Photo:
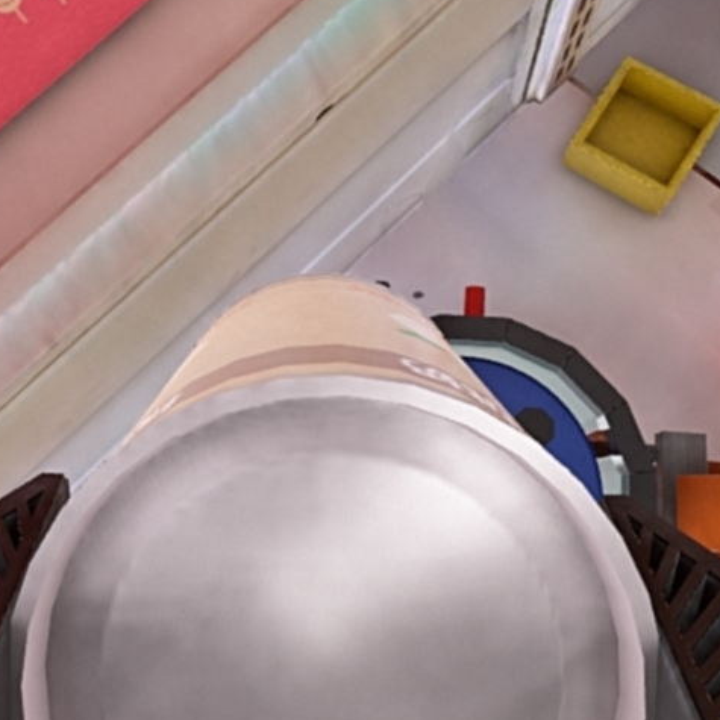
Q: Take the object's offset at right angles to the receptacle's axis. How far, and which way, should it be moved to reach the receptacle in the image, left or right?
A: 30.2 mm right

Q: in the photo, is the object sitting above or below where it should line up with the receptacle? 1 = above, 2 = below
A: 1

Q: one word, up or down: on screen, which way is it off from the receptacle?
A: up

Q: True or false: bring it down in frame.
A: True

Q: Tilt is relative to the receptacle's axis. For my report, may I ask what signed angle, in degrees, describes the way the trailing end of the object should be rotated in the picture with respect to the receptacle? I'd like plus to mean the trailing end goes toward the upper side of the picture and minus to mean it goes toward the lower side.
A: +20°

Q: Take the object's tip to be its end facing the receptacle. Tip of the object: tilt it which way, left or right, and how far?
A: 5° to the right

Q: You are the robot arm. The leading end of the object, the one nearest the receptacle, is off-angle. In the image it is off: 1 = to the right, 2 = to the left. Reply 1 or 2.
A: 2
